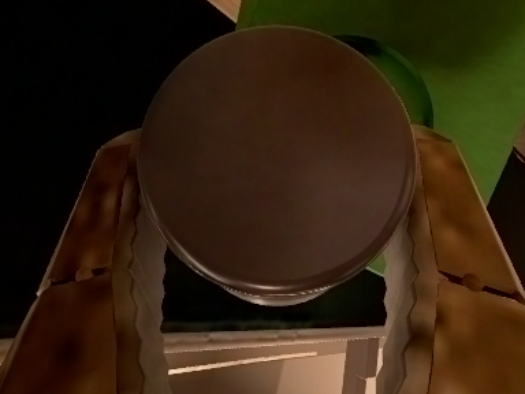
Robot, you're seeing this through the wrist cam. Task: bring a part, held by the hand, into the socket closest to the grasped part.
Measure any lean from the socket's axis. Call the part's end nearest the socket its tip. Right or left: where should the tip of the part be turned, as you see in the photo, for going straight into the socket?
right
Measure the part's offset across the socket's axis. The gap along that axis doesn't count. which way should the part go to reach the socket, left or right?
right
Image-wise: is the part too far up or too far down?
Too far down
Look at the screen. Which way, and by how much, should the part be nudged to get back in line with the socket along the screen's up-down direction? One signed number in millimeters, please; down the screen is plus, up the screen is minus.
-37.2 mm
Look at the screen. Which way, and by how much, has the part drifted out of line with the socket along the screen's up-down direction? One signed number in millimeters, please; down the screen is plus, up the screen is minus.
+37.2 mm
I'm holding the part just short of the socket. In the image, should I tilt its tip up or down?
Up
